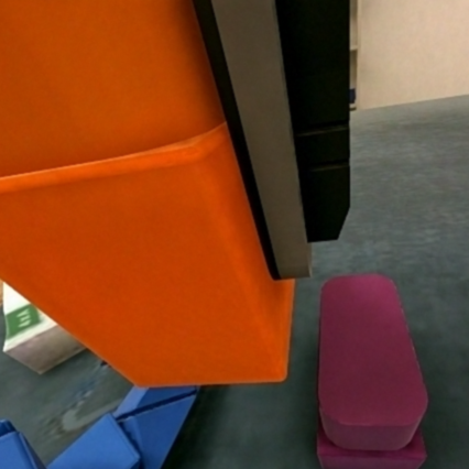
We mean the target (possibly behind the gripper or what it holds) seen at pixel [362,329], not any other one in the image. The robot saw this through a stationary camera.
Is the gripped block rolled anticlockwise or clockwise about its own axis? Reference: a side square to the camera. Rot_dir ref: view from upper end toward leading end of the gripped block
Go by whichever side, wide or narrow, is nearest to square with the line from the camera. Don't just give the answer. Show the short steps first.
Across its leading end, its midline runs from (190, 290) to (295, 279)
Square to the camera, that would run from (187, 304) to (291, 266)
So it's rolled about 25° clockwise
So: Clockwise
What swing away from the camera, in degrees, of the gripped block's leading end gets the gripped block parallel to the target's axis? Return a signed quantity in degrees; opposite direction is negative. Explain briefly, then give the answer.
Leading end at (241, 284)
30 mm back along its center line: (192, 167)
If it were straight, that would be at (194, 166)
The difference has a component of 0.0 px nearer to the camera
At about 1.65 px/mm, that's 0.0 / 1.65 = 0.0 mm
Its upper end leans asin(0.0 / 30) = 0° that way
So: 0
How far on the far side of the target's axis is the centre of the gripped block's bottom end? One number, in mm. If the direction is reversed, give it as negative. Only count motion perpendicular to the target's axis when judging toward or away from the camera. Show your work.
Leading end at (241, 284), target at (362, 329)
Gap along the axis ≈ 20.3 mm
Pushed straight on, it lands at (260, 331)
Its miss has a component of 16.7 px further from the camera
Scale that way ≈ 2.23 px/mm
Offset = 16.7 / 2.23 = 7.5 mm
So: +7.5
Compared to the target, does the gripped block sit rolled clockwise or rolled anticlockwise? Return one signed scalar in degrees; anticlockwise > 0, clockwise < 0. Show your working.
Across its leading end, its midline runs from (190, 290) to (295, 279)
Matched to the target, that would run from (191, 288) to (294, 281)
So it's rolled about 3° anticlockwise
So: +3
